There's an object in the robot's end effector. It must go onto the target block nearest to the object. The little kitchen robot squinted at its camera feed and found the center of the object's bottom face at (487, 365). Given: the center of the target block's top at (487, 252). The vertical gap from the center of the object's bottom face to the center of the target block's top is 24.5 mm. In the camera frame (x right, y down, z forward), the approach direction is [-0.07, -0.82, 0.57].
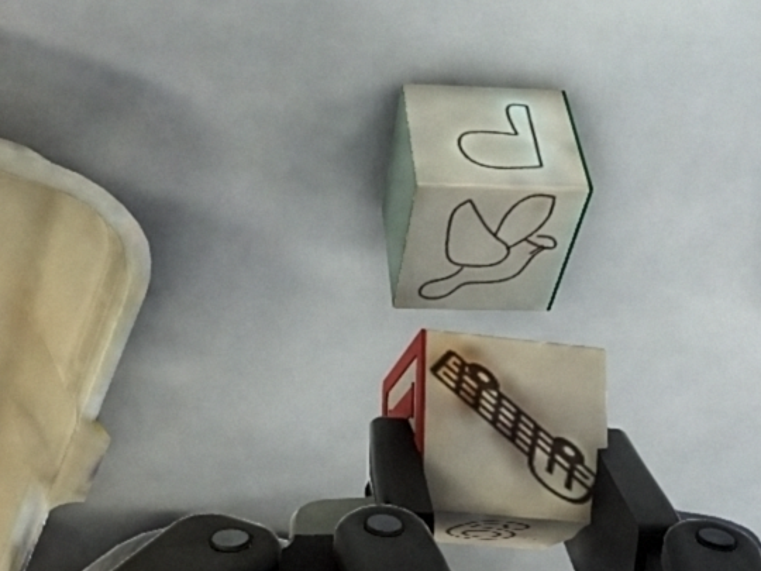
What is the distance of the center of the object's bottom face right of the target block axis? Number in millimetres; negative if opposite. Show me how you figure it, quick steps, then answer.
Leading end at (487, 365), target block at (487, 252)
Gap along the axis ≈ 24.5 mm
Pushed straight on, it lands at (468, 266)
Its miss has a component of 22.0 px left
Scale that way ≈ 5.52 px/mm
Offset = 22.0 / 5.52 = 4.0 mm
=> -4.0
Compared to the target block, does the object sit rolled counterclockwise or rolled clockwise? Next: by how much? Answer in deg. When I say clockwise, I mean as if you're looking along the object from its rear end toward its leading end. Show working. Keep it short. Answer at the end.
Across its leading end, its midline runs from (400, 356) to (573, 374)
Matched to the target block, that would run from (398, 358) to (575, 372)
So it's rolled about 4° clockwise
=> 4 deg clockwise
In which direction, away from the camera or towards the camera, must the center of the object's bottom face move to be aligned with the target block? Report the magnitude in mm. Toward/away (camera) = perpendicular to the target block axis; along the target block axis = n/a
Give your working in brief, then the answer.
Leading end at (487, 365), target block at (487, 252)
Gap along the axis ≈ 24.5 mm
Pushed straight on, it lands at (468, 266)
Its miss has a component of 8.6 px away from the camera
Scale that way ≈ 4.01 px/mm
Offset = 8.6 / 4.01 = 2.1 mm
=> 2.1 mm towards
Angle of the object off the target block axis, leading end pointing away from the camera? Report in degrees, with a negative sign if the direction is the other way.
-21
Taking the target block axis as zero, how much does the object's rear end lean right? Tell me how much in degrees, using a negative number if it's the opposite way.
-12
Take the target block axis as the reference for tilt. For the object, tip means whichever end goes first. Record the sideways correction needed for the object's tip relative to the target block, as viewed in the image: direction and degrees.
Left, 12°
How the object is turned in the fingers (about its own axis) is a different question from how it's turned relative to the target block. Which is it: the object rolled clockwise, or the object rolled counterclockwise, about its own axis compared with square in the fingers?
Clockwise
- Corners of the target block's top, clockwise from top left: (415, 182), (595, 189), (550, 313), (391, 310)
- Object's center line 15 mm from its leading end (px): (485, 450)
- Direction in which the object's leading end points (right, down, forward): [0.05, -0.98, 0.20]
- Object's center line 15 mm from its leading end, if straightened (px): (501, 434)
